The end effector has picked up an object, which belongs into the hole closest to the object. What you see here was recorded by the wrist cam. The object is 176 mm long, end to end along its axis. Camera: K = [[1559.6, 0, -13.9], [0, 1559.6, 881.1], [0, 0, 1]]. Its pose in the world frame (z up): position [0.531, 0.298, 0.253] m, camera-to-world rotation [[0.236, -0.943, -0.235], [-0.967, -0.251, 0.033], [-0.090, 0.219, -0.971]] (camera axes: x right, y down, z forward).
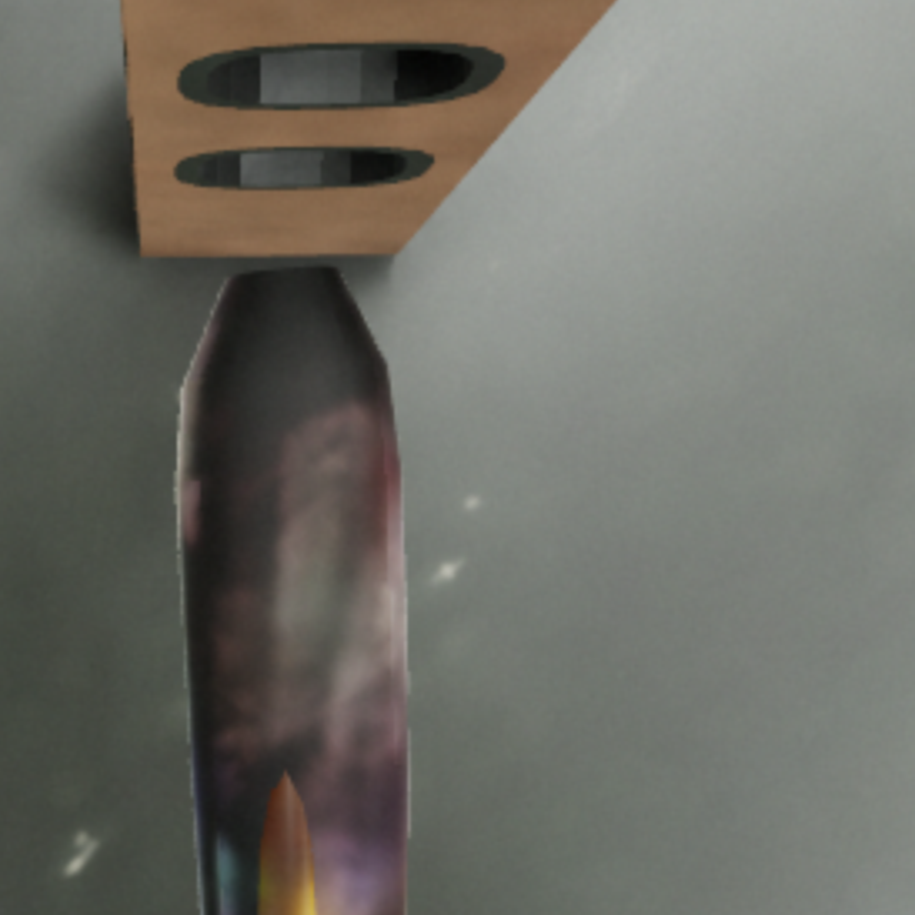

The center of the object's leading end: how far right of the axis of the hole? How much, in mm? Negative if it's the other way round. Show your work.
Leading end at (282, 275), hole at (337, 78)
Gap along the axis ≈ 16.3 mm
Pushed straight in, it lands at (290, 91)
Its miss has a component of 45.7 px left
Scale that way ≈ 11.02 px/mm
Offset = 45.7 / 11.02 = 4.1 mm
So: -4.1

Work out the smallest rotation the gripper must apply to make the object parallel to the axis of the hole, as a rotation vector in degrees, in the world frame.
[1, -3, -3]

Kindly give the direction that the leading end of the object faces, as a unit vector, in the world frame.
[0.96, 0.27, -0.06]

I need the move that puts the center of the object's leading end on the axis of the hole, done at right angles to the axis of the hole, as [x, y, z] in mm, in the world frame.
[0.9, -3.7, 4.0]

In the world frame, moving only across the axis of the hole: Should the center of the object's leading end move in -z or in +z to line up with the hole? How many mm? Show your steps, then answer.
Move right ≈ 4.1 mm, along [0.23, -0.97, 0.10]
Move away from the camera ≈ -3.6 mm, along [0.02, -0.10, -1.00]
z: 4.1 × 0.1 + -3.6 × -1.0 = 4.0 mm
So: +z, 4.0 mm

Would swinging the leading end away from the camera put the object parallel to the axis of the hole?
No

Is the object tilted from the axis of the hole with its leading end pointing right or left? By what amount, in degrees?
Left, 3°

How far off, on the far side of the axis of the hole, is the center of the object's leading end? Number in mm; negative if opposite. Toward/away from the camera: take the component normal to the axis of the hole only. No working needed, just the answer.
+3.6

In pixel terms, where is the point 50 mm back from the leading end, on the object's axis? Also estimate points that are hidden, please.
(283, 791)

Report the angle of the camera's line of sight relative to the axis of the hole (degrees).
76°

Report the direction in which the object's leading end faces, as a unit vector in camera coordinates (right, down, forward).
[-0.03, -0.99, -0.16]
